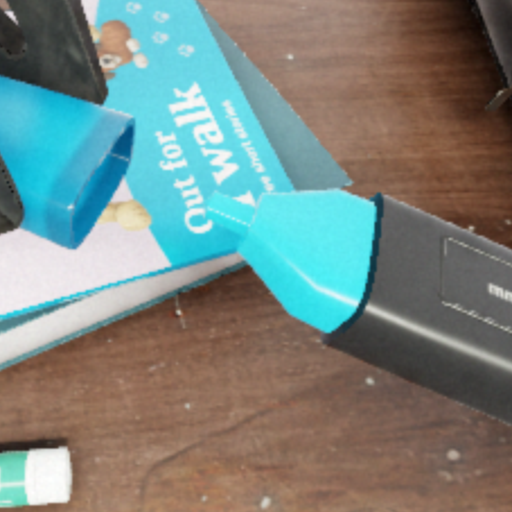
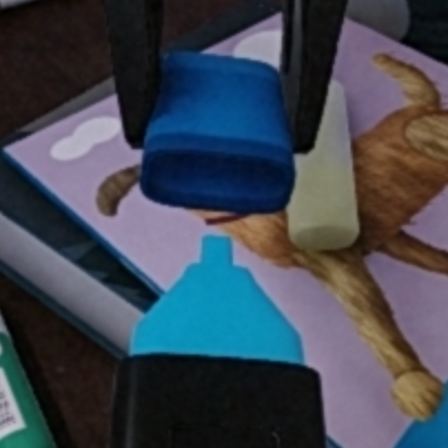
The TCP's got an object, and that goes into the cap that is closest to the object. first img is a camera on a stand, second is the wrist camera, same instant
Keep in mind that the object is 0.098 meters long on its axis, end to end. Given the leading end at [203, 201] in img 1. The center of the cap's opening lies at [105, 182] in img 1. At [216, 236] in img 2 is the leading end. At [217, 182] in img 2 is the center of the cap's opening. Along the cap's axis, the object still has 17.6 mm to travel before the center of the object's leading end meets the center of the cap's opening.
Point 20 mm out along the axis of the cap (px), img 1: [212, 222]
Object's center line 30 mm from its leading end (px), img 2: [217, 416]
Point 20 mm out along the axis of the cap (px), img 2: [216, 267]
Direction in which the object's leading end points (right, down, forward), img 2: [-0.03, -0.72, 0.69]
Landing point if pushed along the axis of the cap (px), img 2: [217, 162]
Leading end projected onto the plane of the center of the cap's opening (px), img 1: [103, 165]

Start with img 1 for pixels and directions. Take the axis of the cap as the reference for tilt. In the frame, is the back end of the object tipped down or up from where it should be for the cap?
down

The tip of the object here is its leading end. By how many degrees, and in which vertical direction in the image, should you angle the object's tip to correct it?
3° down

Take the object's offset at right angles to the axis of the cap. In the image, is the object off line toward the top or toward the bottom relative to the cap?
Toward the top

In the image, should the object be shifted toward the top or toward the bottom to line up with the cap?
Toward the bottom

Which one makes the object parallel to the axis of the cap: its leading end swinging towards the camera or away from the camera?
Away

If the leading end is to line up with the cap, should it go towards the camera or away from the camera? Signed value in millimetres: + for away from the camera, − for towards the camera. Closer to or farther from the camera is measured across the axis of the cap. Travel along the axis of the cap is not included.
4

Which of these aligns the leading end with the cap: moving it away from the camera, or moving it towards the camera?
Away
